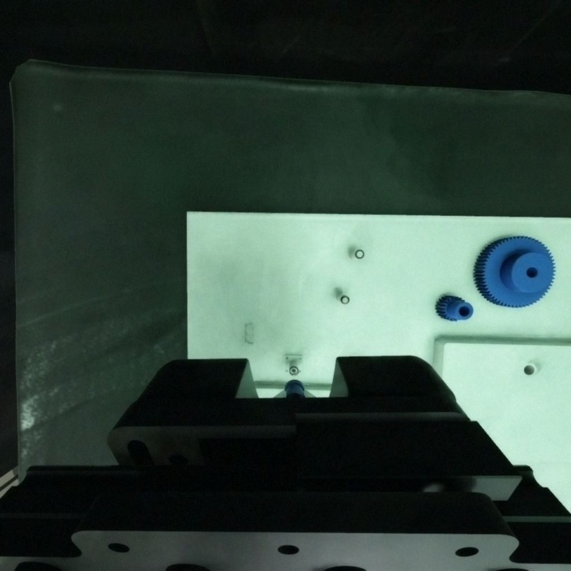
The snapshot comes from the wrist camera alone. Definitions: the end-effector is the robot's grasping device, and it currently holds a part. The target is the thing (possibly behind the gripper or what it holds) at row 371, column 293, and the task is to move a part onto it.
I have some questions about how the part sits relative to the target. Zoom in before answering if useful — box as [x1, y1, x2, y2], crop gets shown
[270, 330, 370, 430]
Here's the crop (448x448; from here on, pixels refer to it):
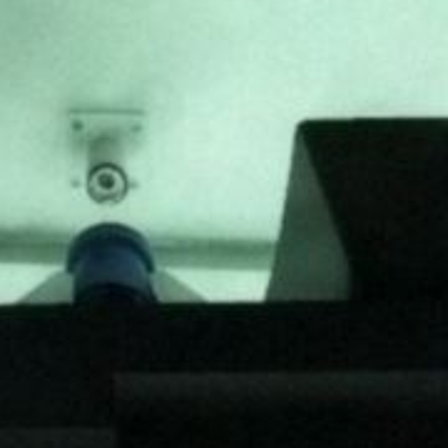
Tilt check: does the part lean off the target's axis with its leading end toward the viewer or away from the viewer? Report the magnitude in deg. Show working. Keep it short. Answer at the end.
If it were straight, the part would be seen about 29° from end-on
It's seen about 34° from end-on
Its tail end leans 34 - 29 = 5° away from the viewer, so its leading end points toward the viewer
=> Toward, 5 deg
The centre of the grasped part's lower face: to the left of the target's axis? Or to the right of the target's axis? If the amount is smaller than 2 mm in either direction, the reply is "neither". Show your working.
Leading end at (110, 262), target at (107, 185)
Gap along the axis ≈ 35.6 mm
Pushed straight on, it lands at (105, 165)
Its miss has a component of 0.7 px to the left
Scale that way ≈ 5.11 px/mm
Offset = 0.7 / 5.11 = 0.1 mm
=> neither
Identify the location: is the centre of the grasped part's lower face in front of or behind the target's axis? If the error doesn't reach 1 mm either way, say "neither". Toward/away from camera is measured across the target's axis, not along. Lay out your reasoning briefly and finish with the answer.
Leading end at (110, 262), target at (107, 185)
Gap along the axis ≈ 35.6 mm
Pushed straight on, it lands at (105, 165)
Its miss has a component of 20.1 px toward the viewer
Scale that way ≈ 5.01 px/mm
Offset = 20.1 / 5.01 = 4.0 mm
=> In front
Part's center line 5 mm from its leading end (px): (110, 281)
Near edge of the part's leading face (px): (108, 220)
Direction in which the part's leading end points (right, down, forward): [0.03, -0.15, 0.99]
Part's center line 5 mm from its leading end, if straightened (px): (110, 279)
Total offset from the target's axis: 4.0 mm
